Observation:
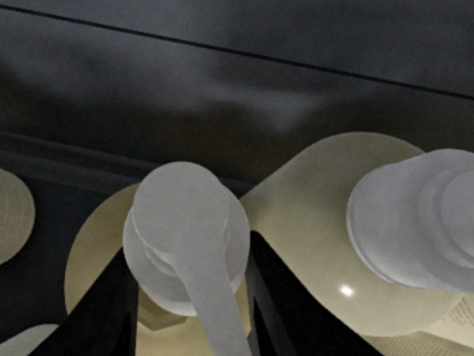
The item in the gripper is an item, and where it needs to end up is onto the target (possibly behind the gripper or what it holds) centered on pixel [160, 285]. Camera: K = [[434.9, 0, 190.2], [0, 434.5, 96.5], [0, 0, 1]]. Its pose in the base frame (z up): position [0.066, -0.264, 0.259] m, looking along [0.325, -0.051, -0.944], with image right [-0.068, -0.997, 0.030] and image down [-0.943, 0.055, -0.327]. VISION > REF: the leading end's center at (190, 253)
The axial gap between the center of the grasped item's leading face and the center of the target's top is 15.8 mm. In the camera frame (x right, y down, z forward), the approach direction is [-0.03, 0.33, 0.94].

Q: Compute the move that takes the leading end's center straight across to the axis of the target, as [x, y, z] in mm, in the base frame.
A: [-8.2, 8.9, 0.0]
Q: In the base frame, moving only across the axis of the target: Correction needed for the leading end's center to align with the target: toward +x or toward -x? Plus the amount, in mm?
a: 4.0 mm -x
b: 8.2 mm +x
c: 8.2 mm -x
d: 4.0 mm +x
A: c
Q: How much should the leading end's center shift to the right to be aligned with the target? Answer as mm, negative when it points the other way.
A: -8.3
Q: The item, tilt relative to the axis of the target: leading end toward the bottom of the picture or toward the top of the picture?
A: Down
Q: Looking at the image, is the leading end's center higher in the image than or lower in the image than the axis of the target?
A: Higher
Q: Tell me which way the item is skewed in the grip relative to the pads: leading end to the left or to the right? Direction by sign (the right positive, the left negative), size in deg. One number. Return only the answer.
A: +1
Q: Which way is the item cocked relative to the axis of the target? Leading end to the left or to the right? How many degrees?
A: Right, 5°
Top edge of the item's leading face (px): (191, 199)
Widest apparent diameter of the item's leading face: 117 px
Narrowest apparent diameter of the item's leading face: 111 px
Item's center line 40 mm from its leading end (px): (179, 204)
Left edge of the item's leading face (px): (135, 254)
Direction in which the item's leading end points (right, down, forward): [0.05, 0.53, 0.85]
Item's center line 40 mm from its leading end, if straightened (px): (197, 256)
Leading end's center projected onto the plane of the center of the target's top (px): (189, 252)
